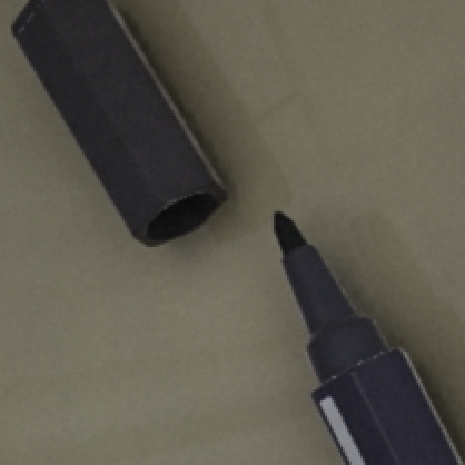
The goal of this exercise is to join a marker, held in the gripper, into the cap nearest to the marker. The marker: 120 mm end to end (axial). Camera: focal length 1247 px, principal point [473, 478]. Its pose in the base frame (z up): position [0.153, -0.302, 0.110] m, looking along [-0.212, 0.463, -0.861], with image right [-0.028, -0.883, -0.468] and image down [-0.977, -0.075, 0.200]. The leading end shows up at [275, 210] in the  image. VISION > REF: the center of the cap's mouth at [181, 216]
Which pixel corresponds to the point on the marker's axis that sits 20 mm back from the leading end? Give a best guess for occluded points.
[368, 393]
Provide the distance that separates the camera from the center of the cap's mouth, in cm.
13.7 cm
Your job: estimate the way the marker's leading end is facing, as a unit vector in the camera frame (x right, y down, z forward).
[-0.45, -0.89, 0.01]
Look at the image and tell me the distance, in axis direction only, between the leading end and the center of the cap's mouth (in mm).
7.6 mm
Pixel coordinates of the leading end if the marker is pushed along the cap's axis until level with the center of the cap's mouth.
[236, 145]
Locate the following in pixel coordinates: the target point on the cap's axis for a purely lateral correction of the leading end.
[218, 277]
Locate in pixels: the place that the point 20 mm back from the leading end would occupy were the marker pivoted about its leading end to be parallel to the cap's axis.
[381, 384]
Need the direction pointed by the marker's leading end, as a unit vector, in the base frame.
[0.88, 0.47, 0.03]
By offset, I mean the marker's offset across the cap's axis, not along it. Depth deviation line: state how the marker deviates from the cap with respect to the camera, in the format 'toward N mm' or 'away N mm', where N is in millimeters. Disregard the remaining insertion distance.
toward 8.6 mm
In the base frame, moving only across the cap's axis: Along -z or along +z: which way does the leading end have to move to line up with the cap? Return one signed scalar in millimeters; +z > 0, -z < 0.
-2.5
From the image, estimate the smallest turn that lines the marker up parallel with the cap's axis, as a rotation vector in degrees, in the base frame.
[-1, 1, 6]
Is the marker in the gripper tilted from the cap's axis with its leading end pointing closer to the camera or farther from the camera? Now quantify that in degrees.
Closer, 5°
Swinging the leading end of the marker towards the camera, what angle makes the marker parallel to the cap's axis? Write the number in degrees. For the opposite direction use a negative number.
-5
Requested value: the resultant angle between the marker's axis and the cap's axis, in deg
6°
